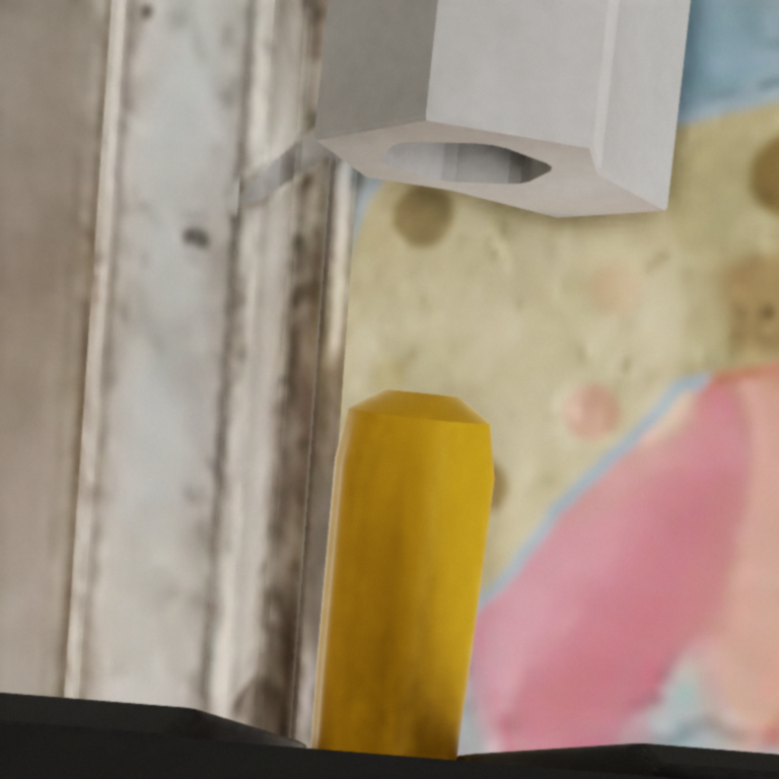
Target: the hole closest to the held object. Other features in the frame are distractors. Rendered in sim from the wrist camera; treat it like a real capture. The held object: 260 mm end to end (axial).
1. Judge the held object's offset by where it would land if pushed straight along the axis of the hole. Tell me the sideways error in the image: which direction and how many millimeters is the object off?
Left, 2.4 mm

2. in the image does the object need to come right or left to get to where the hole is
right

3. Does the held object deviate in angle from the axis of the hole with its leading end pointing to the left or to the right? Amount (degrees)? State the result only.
0°

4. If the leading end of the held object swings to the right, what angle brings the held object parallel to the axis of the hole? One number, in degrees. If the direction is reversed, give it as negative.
0

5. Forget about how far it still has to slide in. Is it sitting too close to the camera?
Yes

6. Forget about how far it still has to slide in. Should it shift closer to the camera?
No

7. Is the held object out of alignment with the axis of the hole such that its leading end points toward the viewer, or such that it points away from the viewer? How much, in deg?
0°

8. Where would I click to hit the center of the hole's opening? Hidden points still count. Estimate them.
[464, 164]

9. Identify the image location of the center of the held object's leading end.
[421, 392]

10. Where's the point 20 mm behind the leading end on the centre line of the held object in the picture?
[405, 541]

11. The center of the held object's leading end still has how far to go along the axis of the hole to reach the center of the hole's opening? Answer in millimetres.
31.5 mm

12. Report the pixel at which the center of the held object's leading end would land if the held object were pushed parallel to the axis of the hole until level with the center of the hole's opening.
[447, 156]

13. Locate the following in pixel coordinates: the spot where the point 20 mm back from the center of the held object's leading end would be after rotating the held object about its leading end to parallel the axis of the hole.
[405, 541]
